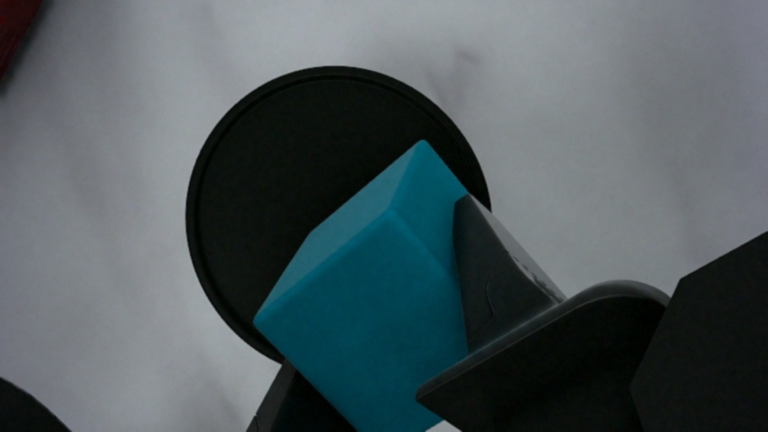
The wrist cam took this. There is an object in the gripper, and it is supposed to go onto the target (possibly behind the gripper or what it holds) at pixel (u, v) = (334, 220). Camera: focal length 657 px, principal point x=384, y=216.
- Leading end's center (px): x=417, y=249
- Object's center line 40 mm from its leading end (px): x=388, y=344
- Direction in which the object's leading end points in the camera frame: [0.18, -0.42, 0.89]
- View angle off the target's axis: 8.4 degrees
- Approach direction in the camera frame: [0.07, 0.00, 1.00]
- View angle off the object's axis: 29.3 degrees
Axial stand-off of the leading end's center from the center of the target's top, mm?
Unclear from nearly end-on: roughly 2 to 21 mm. A look from the side would settle it.
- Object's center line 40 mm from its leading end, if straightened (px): x=413, y=260
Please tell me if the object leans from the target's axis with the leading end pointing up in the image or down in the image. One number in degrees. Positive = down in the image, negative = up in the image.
-24.8
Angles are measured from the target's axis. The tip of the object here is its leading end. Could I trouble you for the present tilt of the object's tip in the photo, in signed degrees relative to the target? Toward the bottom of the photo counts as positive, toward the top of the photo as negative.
-24.8°
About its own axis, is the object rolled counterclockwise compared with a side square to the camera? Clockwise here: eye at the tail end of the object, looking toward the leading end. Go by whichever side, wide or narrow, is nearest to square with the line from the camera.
No
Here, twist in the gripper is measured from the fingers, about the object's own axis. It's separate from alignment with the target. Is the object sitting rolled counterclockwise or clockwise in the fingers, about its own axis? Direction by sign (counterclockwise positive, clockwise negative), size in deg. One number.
-1.6
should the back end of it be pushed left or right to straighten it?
right
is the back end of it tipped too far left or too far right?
left
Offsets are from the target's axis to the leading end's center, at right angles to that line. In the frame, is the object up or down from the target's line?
It's down from the line in the frame.
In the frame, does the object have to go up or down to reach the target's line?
It has to go up in the frame.
